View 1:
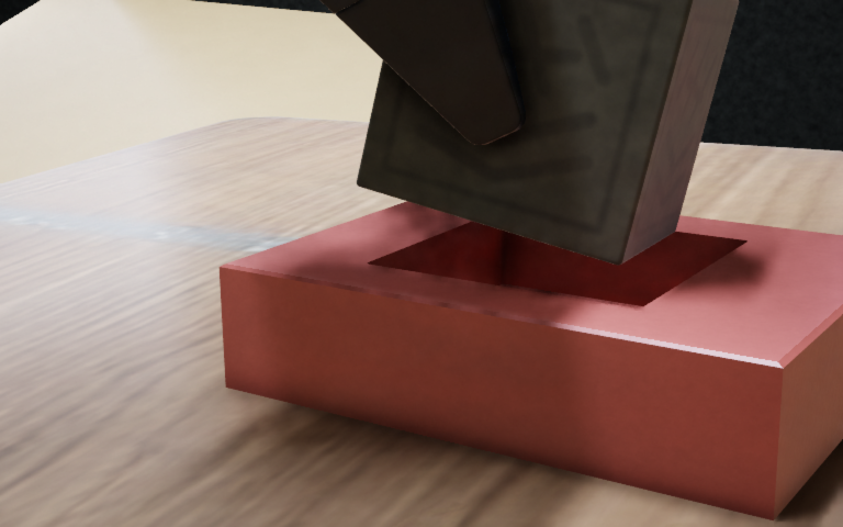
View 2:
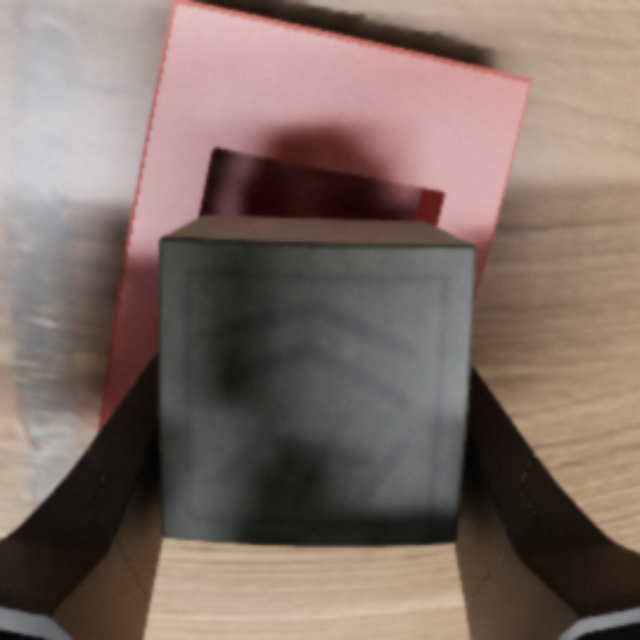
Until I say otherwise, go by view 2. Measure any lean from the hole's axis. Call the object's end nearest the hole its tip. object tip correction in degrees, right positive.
-3

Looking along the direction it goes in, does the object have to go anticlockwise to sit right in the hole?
No

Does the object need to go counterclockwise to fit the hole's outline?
No

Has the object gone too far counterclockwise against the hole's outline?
Yes

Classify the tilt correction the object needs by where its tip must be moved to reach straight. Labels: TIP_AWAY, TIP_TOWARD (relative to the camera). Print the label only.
TIP_TOWARD

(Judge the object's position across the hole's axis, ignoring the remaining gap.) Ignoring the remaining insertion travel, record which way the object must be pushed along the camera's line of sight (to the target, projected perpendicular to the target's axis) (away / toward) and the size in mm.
Toward, 8.2 mm

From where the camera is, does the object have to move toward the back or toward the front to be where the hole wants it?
front

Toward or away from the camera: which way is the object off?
Away from the camera
